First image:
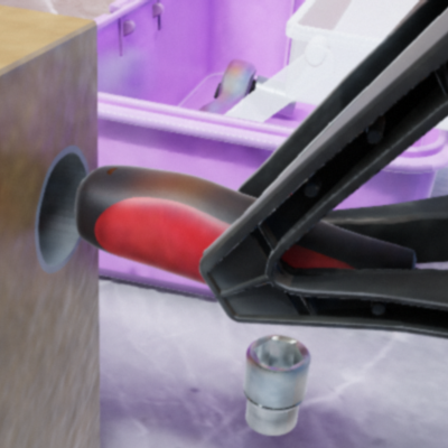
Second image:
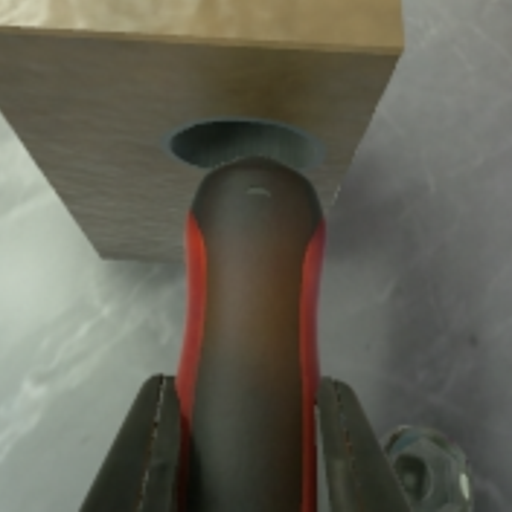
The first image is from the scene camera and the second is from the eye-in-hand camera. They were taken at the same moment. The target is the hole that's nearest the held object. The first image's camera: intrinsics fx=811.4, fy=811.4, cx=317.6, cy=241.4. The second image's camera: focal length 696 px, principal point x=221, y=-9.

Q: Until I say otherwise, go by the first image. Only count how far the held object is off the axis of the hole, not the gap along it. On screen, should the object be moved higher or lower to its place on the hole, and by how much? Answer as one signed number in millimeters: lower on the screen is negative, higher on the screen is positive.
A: -3.2 mm

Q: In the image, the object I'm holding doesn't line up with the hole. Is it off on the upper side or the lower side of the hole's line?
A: upper

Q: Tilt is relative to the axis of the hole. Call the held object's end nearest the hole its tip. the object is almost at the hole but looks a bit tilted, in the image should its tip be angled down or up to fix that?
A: its tip should be angled down.

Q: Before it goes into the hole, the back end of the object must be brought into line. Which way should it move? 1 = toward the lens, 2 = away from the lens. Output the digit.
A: 1

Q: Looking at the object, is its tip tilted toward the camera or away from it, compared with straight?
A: toward

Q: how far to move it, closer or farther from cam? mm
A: closer, 0.9 mm
